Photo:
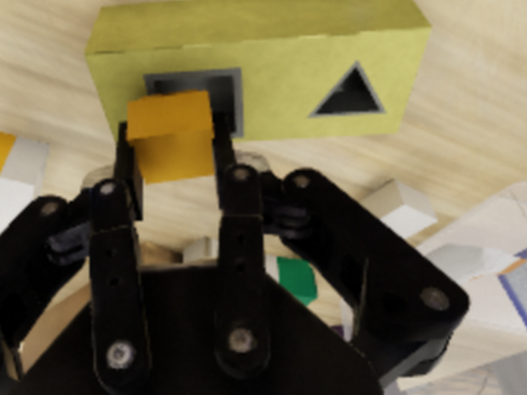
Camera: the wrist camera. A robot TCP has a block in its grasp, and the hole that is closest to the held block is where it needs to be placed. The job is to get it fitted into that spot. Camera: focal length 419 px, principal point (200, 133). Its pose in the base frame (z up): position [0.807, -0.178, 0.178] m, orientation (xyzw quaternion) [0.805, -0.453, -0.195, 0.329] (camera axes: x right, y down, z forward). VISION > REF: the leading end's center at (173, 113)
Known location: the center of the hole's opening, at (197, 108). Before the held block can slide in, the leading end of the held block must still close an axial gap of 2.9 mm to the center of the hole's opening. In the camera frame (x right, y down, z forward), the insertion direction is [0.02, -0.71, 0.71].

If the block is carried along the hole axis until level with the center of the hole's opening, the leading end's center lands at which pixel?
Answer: (174, 109)

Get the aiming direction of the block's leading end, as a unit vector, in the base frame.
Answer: [0.04, 0.15, -0.99]

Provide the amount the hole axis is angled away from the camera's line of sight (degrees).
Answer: 41 degrees

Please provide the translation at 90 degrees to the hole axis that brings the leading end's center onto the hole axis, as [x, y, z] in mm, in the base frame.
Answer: [5.7, -8.3, 0.0]

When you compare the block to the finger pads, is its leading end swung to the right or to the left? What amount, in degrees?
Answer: 0 degrees

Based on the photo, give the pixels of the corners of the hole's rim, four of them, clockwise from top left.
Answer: (153, 80), (233, 75), (236, 132), (165, 136)

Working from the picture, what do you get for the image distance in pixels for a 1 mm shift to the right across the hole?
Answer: 2.3

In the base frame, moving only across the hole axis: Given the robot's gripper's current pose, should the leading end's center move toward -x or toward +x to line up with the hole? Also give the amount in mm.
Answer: +x, 6 mm

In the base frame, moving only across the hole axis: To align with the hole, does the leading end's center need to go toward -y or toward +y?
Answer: -y

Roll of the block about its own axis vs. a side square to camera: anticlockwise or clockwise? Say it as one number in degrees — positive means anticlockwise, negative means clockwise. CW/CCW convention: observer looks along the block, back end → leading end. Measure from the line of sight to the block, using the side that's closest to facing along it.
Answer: 7

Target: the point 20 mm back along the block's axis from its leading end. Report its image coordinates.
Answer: (176, 150)

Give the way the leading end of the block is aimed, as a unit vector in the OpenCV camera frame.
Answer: [-0.09, -0.78, 0.62]

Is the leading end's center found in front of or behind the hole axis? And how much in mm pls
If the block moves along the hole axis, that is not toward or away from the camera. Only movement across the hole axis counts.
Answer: Behind, 1 mm

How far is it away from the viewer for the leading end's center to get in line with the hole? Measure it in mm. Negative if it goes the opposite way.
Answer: -1

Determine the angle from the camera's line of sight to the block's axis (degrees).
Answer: 48 degrees

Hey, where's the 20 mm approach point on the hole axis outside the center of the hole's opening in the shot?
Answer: (195, 141)

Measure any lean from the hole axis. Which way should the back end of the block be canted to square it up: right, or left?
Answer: It should be canted left.

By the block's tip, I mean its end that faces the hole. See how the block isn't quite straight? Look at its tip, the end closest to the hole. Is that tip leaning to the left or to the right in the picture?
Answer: Left

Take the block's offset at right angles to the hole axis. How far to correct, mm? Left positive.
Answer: -10 mm

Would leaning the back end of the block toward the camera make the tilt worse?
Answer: No

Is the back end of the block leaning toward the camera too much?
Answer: No

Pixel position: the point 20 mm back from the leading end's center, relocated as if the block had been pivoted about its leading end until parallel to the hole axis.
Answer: (170, 147)
